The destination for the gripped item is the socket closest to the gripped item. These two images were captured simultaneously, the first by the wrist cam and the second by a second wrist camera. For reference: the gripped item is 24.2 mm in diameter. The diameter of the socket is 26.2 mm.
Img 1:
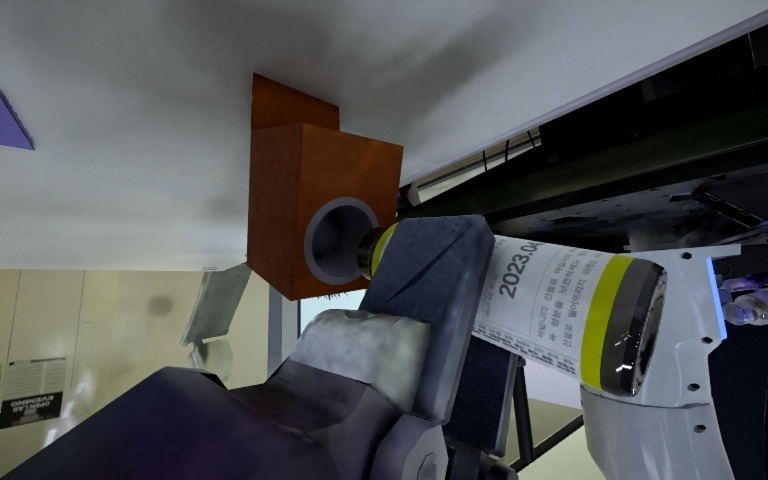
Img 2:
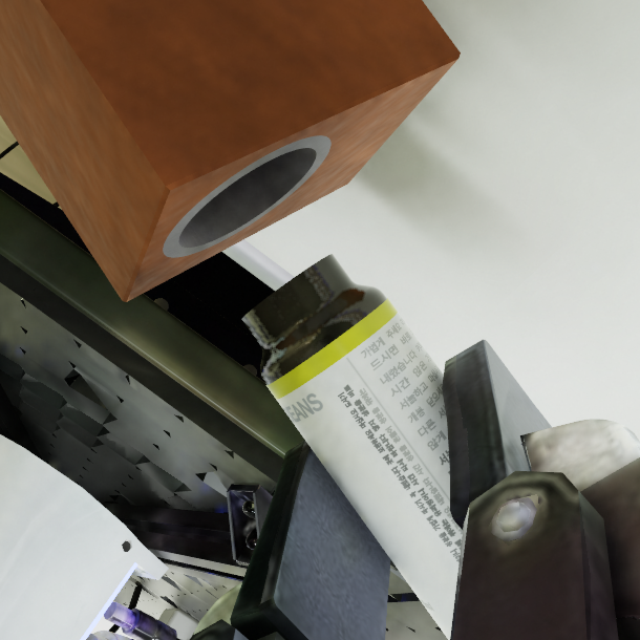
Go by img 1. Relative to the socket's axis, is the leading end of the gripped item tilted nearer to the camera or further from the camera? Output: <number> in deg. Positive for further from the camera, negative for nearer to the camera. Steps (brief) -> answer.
If it were straight, the gripped item would be seen about 42° from end-on
It's seen about 43° from end-on
Its rear end leans 43 - 42 = 1° further from the camera, so its leading end points nearer to the camera
=> -1
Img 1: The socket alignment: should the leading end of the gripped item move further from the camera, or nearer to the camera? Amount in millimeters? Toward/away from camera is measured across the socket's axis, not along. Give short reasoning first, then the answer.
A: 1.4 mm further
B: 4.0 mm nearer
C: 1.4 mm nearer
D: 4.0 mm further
Img 1: leading end at (379, 253), socket at (345, 241)
Img 2: leading end at (287, 286), socket at (248, 200)
Let g be the gap along the axis, d the offset away from img 1's camera, and s the offset downward in img 1
s ≈ -0.3 mm
In img 1 it looks 11.8 mm out along the axis: 0.58 g + 0.81 d = 11.8
In img 2 it looks 15.0 mm out along the axis: 0.97 g + 0.16 d - 0.18 s = 15.0
Solving: g = 14.7 mm, d = 4.0 mm
=> B
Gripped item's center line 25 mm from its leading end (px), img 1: (438, 271)
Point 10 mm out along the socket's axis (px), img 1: (361, 248)
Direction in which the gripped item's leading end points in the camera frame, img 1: [-0.66, -0.16, 0.73]
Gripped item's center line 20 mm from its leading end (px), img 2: (359, 386)
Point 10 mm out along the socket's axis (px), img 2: (283, 251)
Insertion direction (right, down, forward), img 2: [-0.56, -0.82, 0.07]
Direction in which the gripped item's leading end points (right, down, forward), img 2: [-0.59, -0.81, 0.03]
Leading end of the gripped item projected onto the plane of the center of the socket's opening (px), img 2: (237, 213)
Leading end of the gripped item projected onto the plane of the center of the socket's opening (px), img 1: (353, 244)
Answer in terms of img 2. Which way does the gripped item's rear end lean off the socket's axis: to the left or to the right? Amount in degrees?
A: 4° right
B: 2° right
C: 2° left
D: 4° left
B
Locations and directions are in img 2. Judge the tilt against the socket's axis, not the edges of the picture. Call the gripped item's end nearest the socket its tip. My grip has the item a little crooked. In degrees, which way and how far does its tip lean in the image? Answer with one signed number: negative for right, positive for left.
2°
